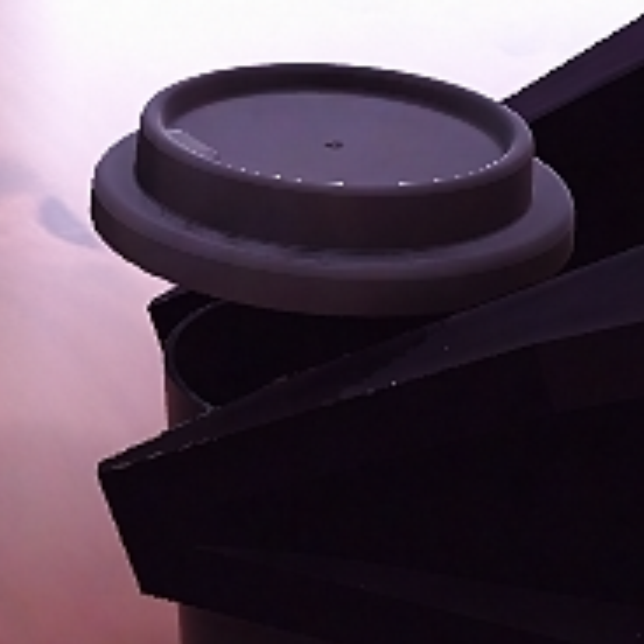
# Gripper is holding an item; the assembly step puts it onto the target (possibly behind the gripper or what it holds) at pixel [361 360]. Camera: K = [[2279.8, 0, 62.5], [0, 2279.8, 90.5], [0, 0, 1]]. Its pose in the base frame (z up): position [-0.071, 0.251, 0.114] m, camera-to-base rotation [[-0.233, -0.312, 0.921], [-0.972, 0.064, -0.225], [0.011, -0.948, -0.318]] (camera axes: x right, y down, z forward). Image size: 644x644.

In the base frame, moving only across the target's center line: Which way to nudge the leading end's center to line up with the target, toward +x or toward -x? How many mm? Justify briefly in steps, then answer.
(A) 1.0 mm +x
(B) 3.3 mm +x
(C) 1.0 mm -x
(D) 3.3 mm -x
Move to the right ≈ 3.1 mm, along [-0.37, -0.93, 0.00]
Move further from the camera ≈ 0.2 mm, along [0.93, -0.37, 0.00]
x: 3.1 × -0.37 + 0.2 × 0.93 = -1.0 mm
Answer: C

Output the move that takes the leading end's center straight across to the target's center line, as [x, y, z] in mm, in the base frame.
[-0.9, -2.9, 0.0]

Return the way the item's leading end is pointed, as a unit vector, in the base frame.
[0.00, 0.01, -1.00]

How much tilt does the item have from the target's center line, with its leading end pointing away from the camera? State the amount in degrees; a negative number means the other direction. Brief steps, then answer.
Leading end at (328, 220)
10 mm back along its center line: (337, 95)
If it were straight, that would be at (335, 95)
The difference has a component of 0.1 px further from the camera
At about 4.23 px/mm, that's 0.1 / 4.23 = 0.0 mm
Its top leans asin(0.0 / 10) = 0° that way
Answer: 0
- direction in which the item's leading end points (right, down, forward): [-0.03, 0.95, 0.32]
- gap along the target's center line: 11.6 mm
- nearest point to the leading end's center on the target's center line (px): (369, 221)
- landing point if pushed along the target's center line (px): (321, 358)
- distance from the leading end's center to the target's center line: 3.1 mm
